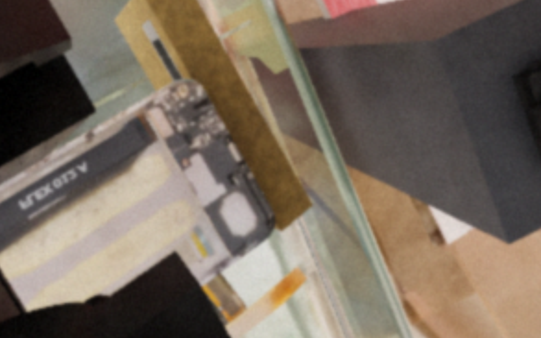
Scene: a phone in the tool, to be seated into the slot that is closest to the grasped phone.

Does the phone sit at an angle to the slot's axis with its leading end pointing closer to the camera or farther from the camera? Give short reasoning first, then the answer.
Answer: If it were straight, the phone would be seen about 70° from end-on
It's seen about 74° from end-on
Its back end leans 74 - 70 = 4° farther from the camera, so its leading end points closer to the camera
So: Closer

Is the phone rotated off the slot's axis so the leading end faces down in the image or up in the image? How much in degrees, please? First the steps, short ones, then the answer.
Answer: Leading end at (236, 150)
50 mm back along its center line: (121, 226)
If it were straight, that would be at (124, 231)
The difference has a component of 4.9 px up in the image
At about 2.97 px/mm, that's 4.9 / 2.97 = 1.6 mm
Its back end leans asin(1.6 / 50) = 2° that way, so its leading end points down in the image
So: 2 degrees down

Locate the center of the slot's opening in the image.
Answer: (196, 110)

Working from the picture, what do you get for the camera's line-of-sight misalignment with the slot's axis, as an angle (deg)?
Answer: 71

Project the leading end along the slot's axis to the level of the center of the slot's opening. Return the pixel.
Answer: (246, 142)
